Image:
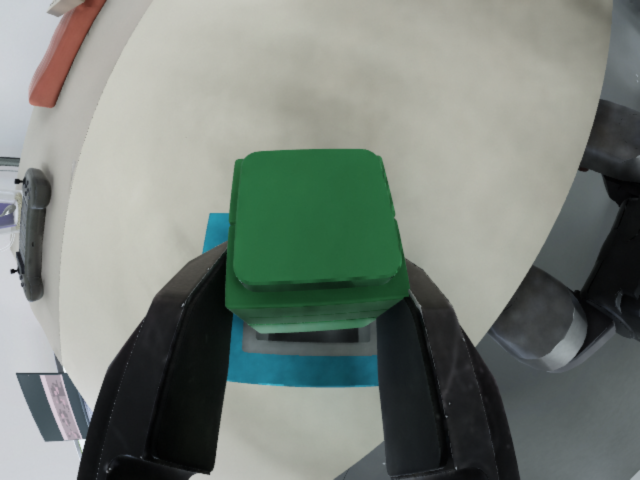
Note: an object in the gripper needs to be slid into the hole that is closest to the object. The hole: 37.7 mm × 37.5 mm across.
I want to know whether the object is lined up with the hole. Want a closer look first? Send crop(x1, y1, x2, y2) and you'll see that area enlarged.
crop(210, 200, 420, 410)
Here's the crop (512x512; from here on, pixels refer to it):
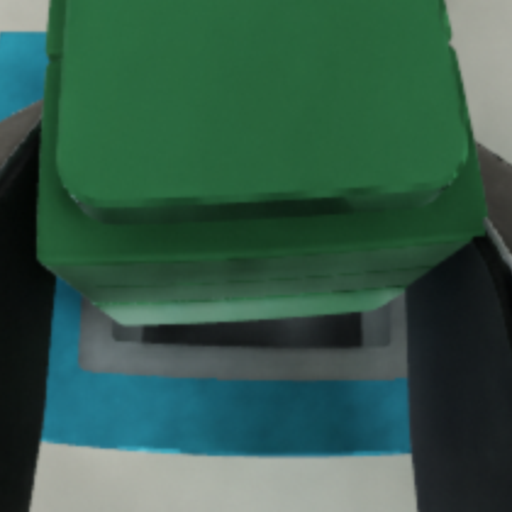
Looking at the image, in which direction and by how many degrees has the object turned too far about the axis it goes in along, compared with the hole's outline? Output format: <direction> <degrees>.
counterclockwise 5
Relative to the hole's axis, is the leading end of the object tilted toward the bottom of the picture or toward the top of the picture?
Down
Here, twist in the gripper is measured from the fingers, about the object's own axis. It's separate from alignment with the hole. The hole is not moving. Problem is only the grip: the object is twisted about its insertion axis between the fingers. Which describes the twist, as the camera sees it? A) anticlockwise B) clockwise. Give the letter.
A
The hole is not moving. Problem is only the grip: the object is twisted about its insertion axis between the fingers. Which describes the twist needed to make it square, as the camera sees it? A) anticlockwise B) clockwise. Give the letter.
B
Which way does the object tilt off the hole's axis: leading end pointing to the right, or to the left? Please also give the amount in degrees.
2° left
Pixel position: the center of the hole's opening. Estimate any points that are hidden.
(254, 211)
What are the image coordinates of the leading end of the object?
(241, 195)
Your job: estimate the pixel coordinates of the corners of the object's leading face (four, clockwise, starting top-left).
(117, 87), (350, 77), (379, 309), (118, 325)
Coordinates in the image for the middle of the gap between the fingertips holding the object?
(258, 116)
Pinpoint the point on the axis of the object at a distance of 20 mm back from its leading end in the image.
(246, 137)
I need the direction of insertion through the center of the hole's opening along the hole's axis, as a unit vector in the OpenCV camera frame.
[-0.02, 0.38, 0.92]
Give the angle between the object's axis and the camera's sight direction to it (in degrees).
17
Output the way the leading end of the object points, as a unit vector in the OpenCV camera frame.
[-0.06, 0.42, 0.91]
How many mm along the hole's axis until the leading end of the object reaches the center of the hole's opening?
Can't tell exactly when looking along the axis: probably 0 to 11 mm. A side view would settle it.
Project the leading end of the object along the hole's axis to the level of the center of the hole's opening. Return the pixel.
(242, 210)
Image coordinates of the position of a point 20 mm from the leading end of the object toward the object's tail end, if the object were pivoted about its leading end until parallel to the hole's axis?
(238, 145)
